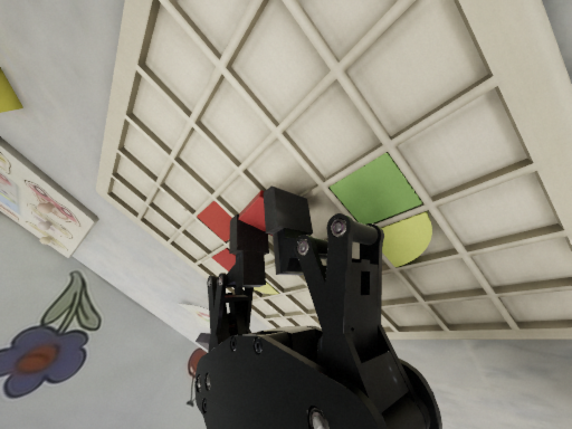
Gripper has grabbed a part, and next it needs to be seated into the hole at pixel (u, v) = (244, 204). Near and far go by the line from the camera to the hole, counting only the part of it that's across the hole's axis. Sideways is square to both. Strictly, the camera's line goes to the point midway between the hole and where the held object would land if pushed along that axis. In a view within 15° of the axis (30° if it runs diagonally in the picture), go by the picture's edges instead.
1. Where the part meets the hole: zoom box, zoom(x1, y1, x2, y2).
zoom(180, 80, 420, 320)
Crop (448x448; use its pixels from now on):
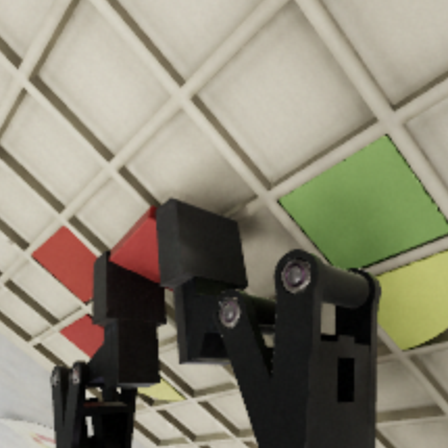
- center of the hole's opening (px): (121, 233)
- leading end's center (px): (171, 251)
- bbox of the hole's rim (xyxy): [66, 176, 180, 279]
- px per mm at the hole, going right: 3.4
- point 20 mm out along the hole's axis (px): (83, 278)
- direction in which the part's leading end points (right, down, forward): [0.09, -0.82, 0.56]
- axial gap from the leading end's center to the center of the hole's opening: 7.0 mm
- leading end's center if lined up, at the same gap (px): (109, 247)
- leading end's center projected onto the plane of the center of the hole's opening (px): (181, 235)
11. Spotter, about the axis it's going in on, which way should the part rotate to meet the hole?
Clockwise
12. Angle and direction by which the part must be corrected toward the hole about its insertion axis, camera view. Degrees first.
7° clockwise
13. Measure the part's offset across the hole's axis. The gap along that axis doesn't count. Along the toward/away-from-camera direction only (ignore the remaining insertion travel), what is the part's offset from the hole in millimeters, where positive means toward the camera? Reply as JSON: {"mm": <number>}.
{"mm": 13.9}
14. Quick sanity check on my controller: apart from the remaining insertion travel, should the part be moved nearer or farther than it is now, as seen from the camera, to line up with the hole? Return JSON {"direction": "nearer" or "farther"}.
{"direction": "farther"}
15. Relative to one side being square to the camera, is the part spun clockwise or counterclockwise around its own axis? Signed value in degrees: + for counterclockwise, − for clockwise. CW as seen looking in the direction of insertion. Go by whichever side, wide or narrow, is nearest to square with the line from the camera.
-26
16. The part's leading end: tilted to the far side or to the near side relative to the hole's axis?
near side
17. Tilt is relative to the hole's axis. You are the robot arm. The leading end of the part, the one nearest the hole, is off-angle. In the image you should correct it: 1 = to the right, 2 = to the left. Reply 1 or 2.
1
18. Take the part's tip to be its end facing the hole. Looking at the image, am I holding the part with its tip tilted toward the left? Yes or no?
Yes
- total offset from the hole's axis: 19.8 mm
